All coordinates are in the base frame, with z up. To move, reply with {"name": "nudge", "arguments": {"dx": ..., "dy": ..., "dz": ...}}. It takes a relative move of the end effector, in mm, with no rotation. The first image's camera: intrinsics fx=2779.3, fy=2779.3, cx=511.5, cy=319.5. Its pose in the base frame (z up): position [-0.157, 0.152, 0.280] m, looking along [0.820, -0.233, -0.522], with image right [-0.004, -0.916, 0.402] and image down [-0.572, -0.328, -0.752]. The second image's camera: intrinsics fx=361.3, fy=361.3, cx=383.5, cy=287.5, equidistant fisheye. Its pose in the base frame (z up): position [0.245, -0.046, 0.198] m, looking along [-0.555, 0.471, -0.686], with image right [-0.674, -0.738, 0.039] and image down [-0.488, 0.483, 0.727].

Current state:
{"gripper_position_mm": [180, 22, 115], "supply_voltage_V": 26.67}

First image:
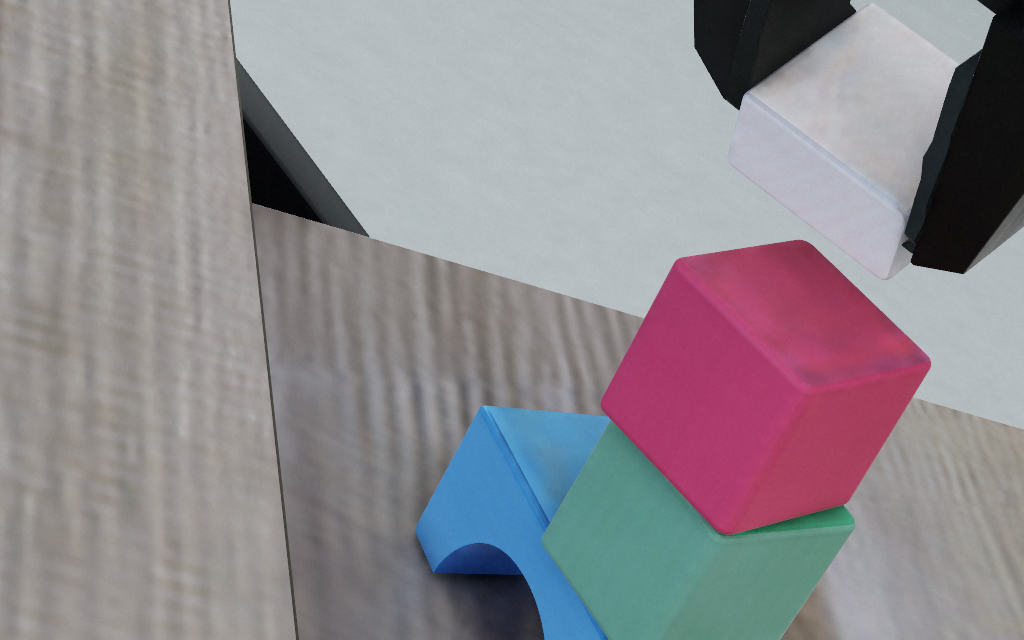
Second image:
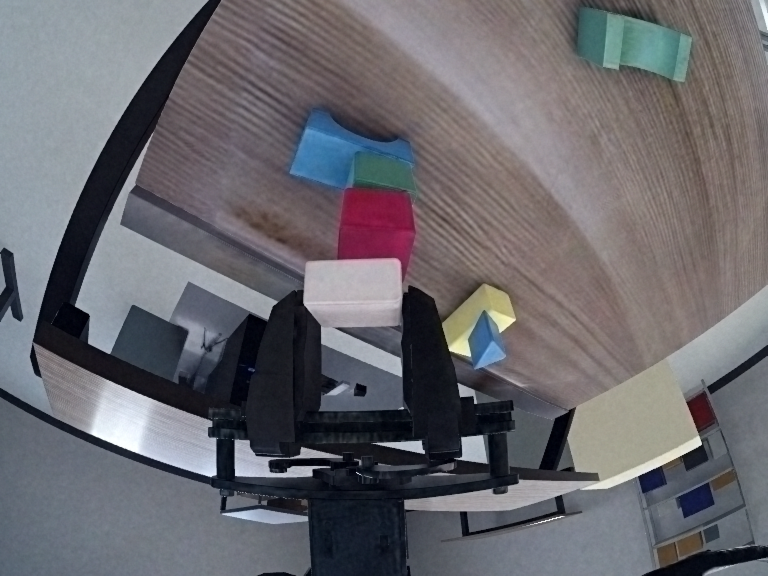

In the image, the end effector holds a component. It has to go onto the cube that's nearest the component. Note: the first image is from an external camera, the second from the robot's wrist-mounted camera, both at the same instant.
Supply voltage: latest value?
26.67 V

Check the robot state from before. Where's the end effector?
[180, 22, 115]

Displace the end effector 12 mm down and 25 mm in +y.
{"name": "nudge", "arguments": {"dx": 0, "dy": 25, "dz": -12}}
